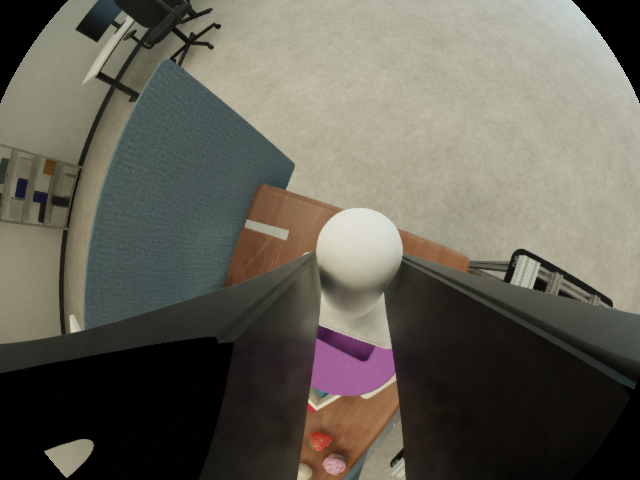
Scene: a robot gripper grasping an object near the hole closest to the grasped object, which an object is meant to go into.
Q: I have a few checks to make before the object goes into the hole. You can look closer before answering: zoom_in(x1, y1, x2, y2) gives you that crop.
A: zoom_in(170, 100, 500, 430)
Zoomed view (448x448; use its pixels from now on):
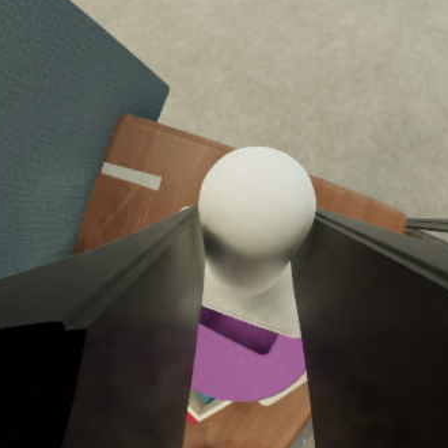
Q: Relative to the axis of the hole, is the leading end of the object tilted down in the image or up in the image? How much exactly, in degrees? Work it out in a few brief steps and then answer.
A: Leading end at (241, 274)
50 mm back along its center line: (260, 189)
If it were straight, that would be at (200, 158)
The difference has a component of 34.2 px down in the image
At about 4.64 px/mm, that's 34.2 / 4.64 = 7.4 mm
Its rear end leans asin(7.4 / 50) = 9° that way, so its leading end points up in the image
Answer: 9° up
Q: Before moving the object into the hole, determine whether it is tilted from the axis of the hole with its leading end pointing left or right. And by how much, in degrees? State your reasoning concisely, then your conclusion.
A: Leading end at (241, 274)
50 mm back along its center line: (260, 189)
If it were straight, that would be at (200, 158)
The difference has a component of 57.3 px right
At about 6.13 px/mm, that's 57.3 / 6.13 = 9.3 mm
Its rear end leans asin(9.3 / 50) = 11° that way, so its leading end points left
Answer: 11° left
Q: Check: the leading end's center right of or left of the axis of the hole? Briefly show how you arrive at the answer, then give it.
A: Leading end at (241, 274), hole at (239, 317)
Gap along the axis ≈ 95.8 mm
Pushed straight in, it lands at (263, 338)
Its miss has a component of 23.1 px right
Scale that way ≈ 1.76 px/mm
Offset = 23.1 / 1.76 = 13.1 mm
Answer: Right
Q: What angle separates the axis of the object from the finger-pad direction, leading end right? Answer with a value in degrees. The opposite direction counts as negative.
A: -2
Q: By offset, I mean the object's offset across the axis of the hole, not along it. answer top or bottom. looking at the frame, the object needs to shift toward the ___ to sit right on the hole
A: top
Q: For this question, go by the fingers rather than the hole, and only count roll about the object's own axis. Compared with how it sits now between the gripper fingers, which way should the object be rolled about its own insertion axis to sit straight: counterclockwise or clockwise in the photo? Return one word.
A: counterclockwise
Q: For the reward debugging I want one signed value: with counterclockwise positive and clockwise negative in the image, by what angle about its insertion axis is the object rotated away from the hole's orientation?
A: 8°
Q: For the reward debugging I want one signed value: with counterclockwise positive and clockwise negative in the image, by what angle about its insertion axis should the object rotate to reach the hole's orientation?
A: -8°
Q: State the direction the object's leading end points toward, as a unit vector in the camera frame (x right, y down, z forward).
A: [0.04, 0.50, 0.87]
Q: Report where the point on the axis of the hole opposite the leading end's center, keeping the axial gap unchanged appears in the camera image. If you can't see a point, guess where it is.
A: (198, 239)
